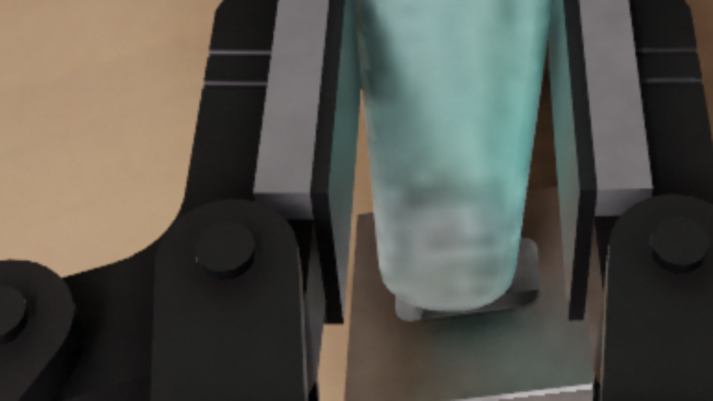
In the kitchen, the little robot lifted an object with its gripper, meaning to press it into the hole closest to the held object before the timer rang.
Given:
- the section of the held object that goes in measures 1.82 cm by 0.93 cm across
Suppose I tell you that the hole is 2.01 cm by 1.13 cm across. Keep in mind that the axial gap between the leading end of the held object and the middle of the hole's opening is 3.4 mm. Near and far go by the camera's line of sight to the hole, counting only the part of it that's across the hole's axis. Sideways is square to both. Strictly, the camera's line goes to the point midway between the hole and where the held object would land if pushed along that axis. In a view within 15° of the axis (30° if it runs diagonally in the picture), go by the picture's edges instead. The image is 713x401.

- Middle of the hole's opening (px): (466, 278)
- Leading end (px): (448, 289)
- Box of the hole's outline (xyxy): [394, 235, 539, 323]
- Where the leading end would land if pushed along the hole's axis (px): (454, 302)
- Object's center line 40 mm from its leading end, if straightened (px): (367, 102)
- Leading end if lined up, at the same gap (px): (461, 265)

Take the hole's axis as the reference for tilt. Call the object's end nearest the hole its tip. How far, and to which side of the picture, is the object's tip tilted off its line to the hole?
15° to the left

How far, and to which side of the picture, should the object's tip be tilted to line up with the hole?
15° to the right

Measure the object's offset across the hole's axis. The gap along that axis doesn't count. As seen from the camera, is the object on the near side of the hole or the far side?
near

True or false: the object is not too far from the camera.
True

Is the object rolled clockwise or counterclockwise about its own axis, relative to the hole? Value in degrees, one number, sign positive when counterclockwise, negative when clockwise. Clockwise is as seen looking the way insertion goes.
1

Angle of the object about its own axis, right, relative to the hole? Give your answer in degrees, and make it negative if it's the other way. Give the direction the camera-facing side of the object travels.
1

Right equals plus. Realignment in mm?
3 mm

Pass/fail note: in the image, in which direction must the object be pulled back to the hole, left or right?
Right
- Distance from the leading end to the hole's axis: 4 mm
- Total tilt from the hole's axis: 15 degrees
